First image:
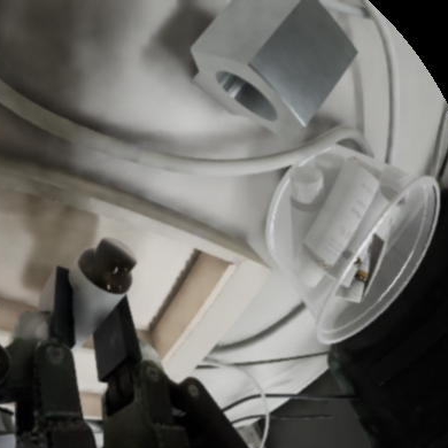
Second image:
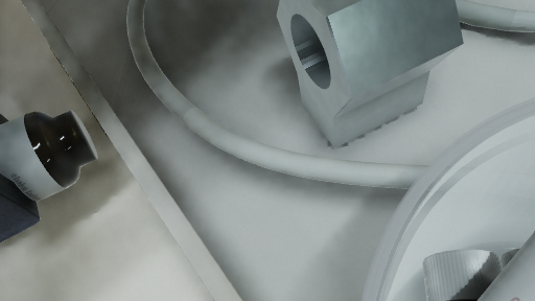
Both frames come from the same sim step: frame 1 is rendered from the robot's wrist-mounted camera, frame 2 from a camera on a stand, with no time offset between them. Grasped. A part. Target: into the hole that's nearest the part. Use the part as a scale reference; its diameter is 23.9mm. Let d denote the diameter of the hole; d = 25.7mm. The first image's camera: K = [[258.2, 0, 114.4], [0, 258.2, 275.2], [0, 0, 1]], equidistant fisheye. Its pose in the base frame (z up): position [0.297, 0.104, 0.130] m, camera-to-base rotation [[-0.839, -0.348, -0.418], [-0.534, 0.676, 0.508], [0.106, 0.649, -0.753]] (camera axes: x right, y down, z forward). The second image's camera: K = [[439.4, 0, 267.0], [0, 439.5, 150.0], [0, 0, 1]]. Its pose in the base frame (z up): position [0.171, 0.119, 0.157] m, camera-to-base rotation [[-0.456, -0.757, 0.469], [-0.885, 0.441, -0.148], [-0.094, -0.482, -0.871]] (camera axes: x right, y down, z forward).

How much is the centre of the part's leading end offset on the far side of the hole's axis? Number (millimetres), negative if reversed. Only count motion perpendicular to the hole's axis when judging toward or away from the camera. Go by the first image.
-6
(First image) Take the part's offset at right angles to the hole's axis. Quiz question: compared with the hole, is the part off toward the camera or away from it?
Toward it
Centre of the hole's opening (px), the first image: (246, 96)
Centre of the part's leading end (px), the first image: (119, 250)
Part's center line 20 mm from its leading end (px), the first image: (93, 287)
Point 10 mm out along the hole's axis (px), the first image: (230, 116)
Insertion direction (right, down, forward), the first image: [0.53, -0.68, -0.51]
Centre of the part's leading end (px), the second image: (84, 135)
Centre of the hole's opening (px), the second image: (309, 52)
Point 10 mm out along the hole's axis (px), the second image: (282, 65)
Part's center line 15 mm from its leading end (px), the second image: (34, 157)
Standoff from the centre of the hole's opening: 73 mm
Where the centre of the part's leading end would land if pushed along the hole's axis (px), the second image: (302, 34)
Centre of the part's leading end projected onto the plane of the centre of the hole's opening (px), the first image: (245, 88)
